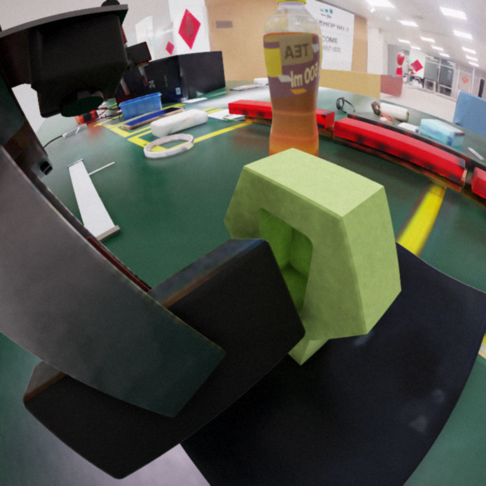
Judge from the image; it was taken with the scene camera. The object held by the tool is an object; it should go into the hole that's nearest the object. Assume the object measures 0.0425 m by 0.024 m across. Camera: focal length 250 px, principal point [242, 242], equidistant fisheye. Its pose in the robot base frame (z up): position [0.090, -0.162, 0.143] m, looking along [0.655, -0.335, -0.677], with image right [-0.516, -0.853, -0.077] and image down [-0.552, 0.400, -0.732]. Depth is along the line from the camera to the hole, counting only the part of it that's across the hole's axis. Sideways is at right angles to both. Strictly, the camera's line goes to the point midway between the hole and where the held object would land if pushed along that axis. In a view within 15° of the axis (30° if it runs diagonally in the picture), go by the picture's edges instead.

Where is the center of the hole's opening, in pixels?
[281, 267]

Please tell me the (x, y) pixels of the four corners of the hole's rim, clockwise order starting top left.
[257, 204], [314, 241], [300, 318], [261, 283]

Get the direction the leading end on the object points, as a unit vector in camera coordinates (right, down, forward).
[0.74, -0.49, 0.47]

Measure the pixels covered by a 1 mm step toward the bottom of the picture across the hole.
2.6

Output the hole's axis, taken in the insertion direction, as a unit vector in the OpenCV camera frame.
[0.79, -0.46, 0.40]

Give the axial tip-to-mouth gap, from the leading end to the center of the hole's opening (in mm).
7.0 mm

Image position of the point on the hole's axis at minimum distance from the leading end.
[268, 276]

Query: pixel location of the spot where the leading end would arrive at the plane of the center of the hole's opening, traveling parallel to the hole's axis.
[284, 276]

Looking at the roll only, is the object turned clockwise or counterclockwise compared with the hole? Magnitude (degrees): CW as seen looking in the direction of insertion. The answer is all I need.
Counterclockwise, 31.0 degrees

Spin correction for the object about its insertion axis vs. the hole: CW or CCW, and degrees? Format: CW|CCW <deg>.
CW 31.0

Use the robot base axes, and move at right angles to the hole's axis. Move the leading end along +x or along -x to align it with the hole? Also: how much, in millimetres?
+x, 1.5 mm

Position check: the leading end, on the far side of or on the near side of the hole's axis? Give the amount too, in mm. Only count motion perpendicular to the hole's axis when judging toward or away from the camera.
Far side, 2.5 mm

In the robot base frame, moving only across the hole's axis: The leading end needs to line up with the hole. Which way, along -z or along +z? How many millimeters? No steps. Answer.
+z, 3.8 mm

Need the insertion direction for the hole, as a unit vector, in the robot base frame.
[0.11, -0.99, 0.00]

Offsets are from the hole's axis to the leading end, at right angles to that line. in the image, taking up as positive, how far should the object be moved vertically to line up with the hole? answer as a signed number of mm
+3.2 mm

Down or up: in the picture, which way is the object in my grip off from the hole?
down

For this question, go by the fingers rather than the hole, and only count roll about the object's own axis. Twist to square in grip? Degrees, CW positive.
+8.0°

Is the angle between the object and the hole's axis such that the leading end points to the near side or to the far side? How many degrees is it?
Far side, 3.5 degrees

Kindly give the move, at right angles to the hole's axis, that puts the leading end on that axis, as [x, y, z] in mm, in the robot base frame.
[1.5, 0.2, 3.8]

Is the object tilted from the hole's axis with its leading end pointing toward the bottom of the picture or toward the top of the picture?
Up

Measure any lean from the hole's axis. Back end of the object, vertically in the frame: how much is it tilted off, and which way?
3.8°, down

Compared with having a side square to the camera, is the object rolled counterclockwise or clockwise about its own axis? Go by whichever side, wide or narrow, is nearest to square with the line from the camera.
Clockwise
